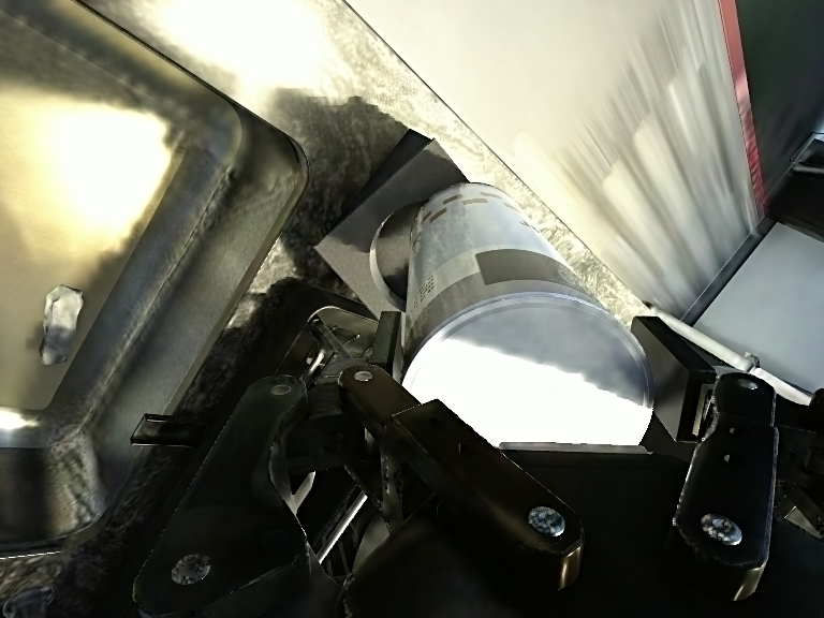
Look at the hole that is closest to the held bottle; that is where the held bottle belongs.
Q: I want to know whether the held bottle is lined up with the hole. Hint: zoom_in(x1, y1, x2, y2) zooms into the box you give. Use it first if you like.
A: zoom_in(190, 10, 640, 460)
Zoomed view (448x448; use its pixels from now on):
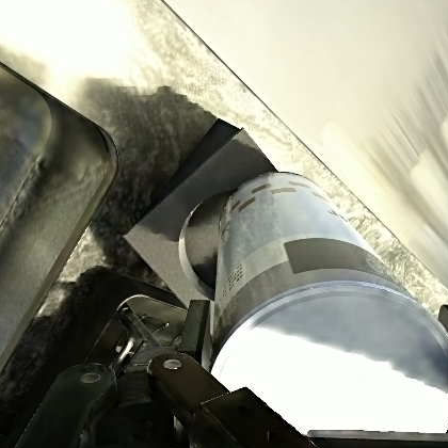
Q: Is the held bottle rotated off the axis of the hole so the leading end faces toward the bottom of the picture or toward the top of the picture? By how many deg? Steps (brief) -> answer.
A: Leading end at [277, 231]
50 mm back along its center line: [285, 257]
If it were straight, that would be at [281, 244]
The difference has a component of 13.4 px toward the bottom of the picture
At about 1.84 px/mm, that's 13.4 / 1.84 = 7.3 mm
Its rear end leans asin(7.3 / 50) = 8° that way, so its leading end points toward the top of the picture
Answer: up, 8°
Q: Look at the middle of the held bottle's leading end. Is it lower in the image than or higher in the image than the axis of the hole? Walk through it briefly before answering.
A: Leading end at [277, 231], hole at [236, 250]
Gap along the axis ≈ 16.9 mm
Pushed straight in, it lands at [276, 227]
Its miss has a component of 23.0 px toward the top of the picture
Scale that way ≈ 1.48 px/mm
Offset = 23.0 / 1.48 = 15.5 mm
Answer: higher
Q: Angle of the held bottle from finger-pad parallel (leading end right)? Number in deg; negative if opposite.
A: -1
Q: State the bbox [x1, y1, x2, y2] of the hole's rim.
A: [178, 190, 295, 306]
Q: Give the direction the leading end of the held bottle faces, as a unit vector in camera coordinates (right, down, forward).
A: [0.01, -0.41, 0.91]
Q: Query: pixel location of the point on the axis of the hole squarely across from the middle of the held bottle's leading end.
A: [235, 254]
